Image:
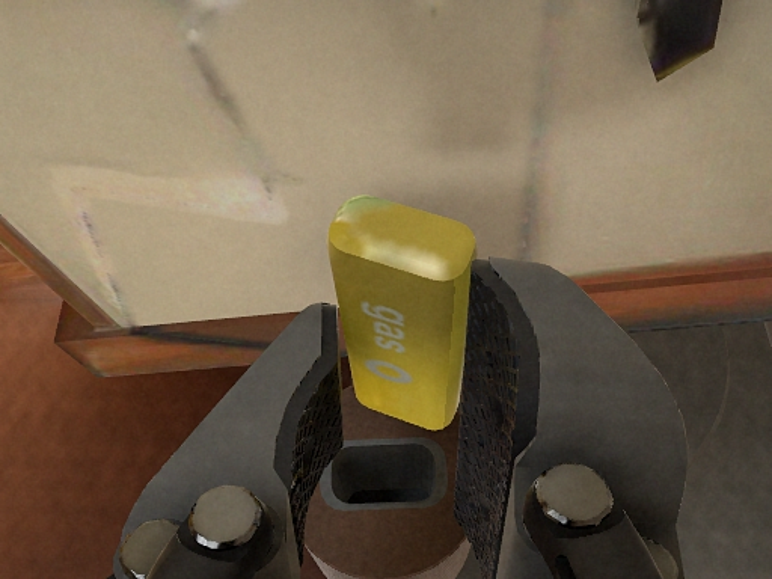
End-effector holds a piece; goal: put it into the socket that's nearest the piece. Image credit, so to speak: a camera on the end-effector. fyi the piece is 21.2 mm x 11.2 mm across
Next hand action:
Twist the piece 23° counterclockwise, as seen from its rear end. Shift the piece 7 mm left and 11 mm toward the camera. Then guide it straight in.
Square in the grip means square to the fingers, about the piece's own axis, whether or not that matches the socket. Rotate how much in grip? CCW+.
+20°
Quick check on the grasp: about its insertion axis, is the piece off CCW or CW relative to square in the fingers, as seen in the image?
CW
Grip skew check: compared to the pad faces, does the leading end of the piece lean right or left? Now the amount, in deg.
1° right
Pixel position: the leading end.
(407, 398)
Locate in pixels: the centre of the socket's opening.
(383, 473)
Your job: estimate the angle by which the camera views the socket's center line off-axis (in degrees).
16
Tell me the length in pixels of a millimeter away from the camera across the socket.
4.6
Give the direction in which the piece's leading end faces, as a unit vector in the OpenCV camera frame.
[0.04, 0.50, 0.87]
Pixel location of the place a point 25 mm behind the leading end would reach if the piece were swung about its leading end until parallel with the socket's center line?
(404, 346)
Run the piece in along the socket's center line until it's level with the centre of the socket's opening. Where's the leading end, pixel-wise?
(408, 420)
